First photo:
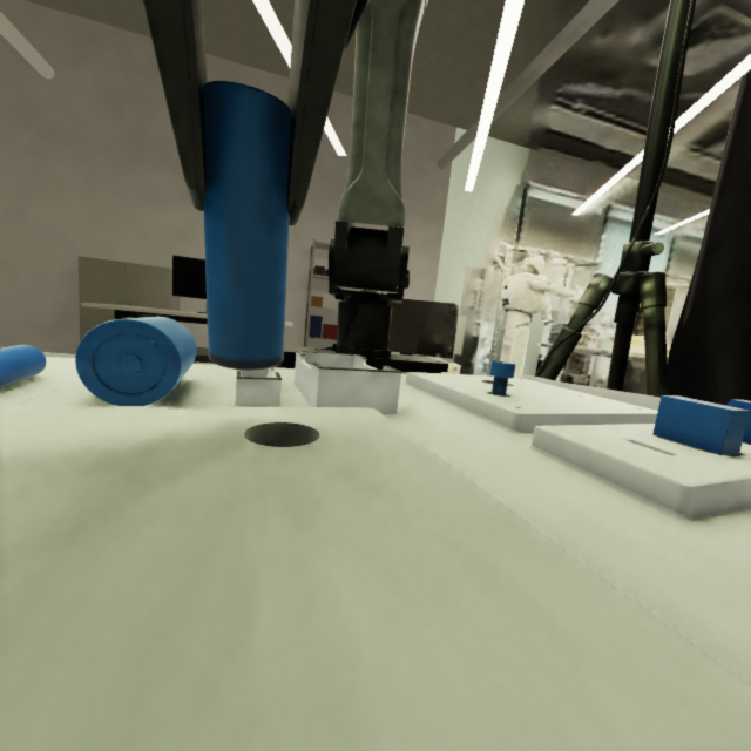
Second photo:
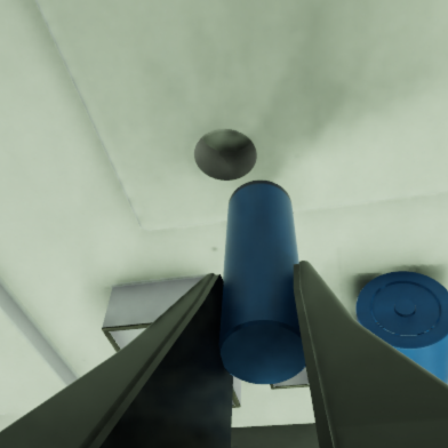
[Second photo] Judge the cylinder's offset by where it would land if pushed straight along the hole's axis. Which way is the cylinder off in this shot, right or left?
It's off to the right.

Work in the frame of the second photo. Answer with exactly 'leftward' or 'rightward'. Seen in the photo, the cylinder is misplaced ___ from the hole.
rightward

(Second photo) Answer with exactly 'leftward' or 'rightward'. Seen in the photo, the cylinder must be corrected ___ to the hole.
leftward

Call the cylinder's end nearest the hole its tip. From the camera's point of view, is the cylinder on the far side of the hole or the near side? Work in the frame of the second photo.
The far side

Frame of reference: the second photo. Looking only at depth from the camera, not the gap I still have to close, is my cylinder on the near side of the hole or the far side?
It's on the far side.

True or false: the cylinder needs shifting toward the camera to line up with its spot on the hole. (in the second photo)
True

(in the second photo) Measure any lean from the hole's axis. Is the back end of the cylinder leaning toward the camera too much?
Yes

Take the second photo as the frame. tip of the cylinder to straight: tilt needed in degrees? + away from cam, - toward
-10°

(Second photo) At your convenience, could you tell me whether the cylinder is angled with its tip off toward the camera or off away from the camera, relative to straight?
Away
